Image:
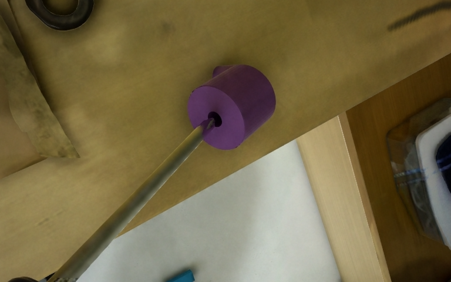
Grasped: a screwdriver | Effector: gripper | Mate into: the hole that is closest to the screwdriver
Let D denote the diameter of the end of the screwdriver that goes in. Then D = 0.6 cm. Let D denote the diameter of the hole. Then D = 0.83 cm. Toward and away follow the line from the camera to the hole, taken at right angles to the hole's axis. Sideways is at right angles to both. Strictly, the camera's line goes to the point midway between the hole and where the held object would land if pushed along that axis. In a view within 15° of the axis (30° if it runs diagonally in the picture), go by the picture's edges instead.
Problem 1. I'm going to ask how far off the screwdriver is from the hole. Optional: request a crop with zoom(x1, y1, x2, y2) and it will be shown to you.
zoom(160, 70, 260, 170)
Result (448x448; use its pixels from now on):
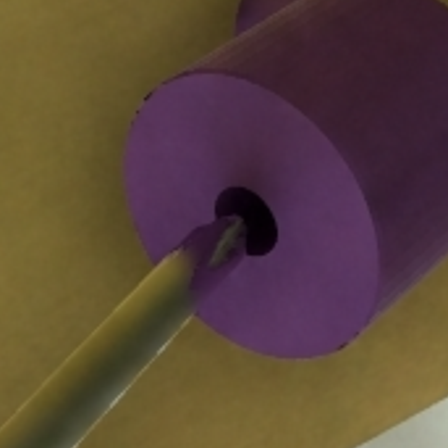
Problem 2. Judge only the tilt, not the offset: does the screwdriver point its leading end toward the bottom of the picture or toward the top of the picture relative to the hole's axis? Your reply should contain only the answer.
Up
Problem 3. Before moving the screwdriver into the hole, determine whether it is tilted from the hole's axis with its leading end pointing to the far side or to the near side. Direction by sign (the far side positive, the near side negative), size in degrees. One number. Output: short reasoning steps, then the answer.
Leading end at (237, 224)
30 mm back along its center line: (95, 376)
If it were straight, that would be at (50, 362)
The difference has a component of 23.8 px to the near side
At about 6.29 px/mm, that's 23.8 / 6.29 = 3.8 mm
Its back end leans asin(3.8 / 30) = 7° that way, so its leading end points to the far side
So: 7
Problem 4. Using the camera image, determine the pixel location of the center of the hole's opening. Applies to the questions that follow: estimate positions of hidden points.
(245, 221)
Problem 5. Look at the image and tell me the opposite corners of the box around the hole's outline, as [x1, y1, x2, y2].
[215, 186, 277, 256]
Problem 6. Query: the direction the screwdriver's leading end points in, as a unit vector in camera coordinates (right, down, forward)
[0.41, -0.51, 0.75]
